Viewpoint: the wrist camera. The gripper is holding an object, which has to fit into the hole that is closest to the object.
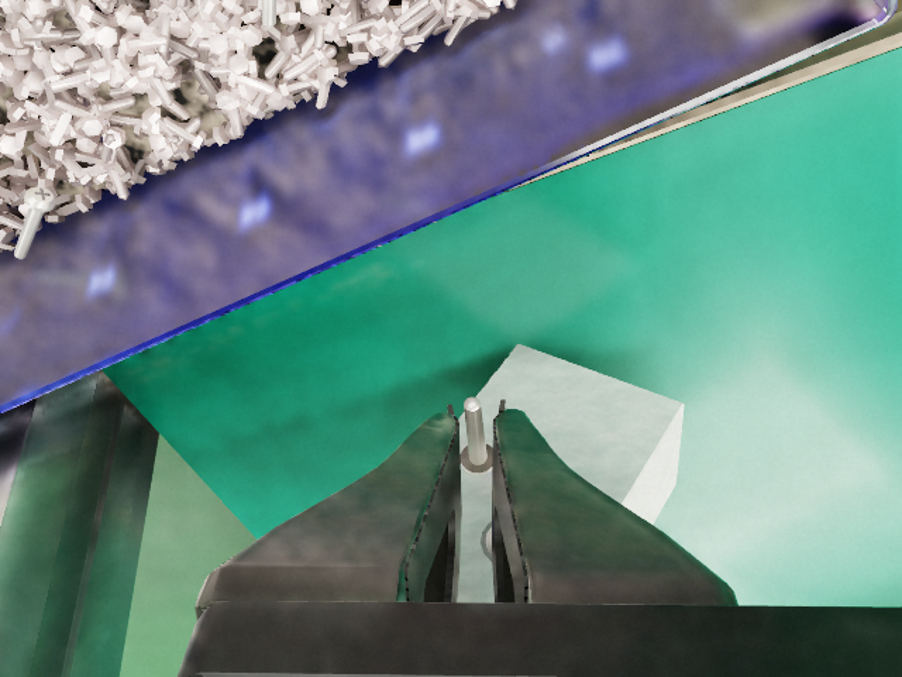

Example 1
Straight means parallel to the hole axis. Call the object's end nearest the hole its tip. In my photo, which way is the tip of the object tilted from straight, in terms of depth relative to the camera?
Away from the camera
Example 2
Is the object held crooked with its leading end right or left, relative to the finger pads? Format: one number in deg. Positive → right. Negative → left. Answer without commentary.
2
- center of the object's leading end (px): [478, 463]
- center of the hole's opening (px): [513, 540]
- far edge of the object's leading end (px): [477, 448]
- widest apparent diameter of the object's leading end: 36 px
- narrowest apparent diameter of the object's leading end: 31 px
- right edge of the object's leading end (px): [496, 462]
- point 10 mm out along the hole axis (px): [511, 506]
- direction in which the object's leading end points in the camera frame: [0.07, 0.59, 0.81]
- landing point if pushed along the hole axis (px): [486, 542]
